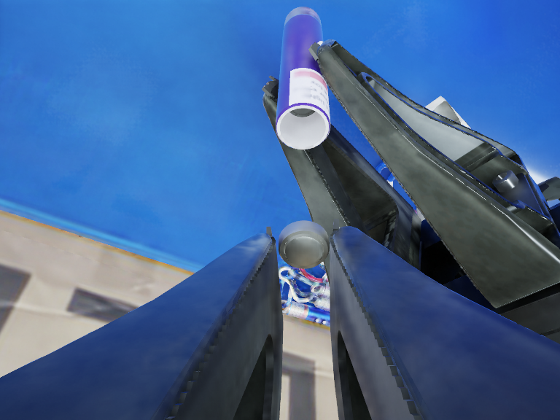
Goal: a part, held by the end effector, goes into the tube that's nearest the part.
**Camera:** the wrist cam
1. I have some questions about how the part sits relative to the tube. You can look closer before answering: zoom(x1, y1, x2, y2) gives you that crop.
zoom(200, 70, 450, 320)
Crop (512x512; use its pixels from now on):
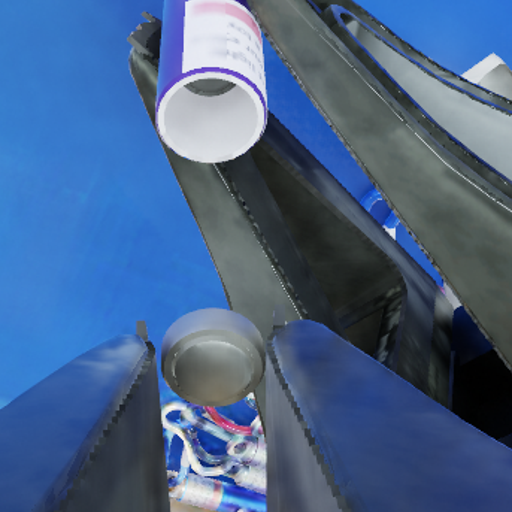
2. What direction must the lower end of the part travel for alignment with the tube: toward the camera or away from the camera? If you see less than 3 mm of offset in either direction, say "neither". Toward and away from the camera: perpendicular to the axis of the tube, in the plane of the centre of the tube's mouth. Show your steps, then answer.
Leading end at (212, 347), tube at (210, 118)
Gap along the axis ≈ 35.2 mm
Pushed straight in, it lands at (207, 121)
Its miss has a component of 2.2 px away from the camera
Scale that way ≈ 7.45 px/mm
Offset = 2.2 / 7.45 = 0.3 mm
Answer: neither
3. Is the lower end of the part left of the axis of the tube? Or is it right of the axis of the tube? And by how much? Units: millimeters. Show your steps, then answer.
Leading end at (212, 347), tube at (210, 118)
Gap along the axis ≈ 35.2 mm
Pushed straight in, it lands at (207, 121)
Its miss has a component of 2.9 px left
Scale that way ≈ 8.75 px/mm
Offset = 2.9 / 8.75 = 0.3 mm
Answer: left, 0.3 mm
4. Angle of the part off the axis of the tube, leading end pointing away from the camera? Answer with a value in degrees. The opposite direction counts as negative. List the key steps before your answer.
Leading end at (212, 347)
10 mm back along its center line: (214, 425)
If it were straight, that would be at (214, 442)
The difference has a component of 15.0 px toward the camera
At about 7.92 px/mm, that's 15.0 / 7.92 = 1.9 mm
Its back end leans asin(1.9 / 10) = 11° that way, so its leading end points away from the camera
Answer: 11
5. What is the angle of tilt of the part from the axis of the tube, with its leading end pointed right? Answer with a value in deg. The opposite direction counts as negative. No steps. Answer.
0
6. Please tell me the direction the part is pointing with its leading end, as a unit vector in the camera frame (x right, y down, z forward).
[0.03, -0.54, 0.84]
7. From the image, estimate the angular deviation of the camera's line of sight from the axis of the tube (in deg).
33 degrees
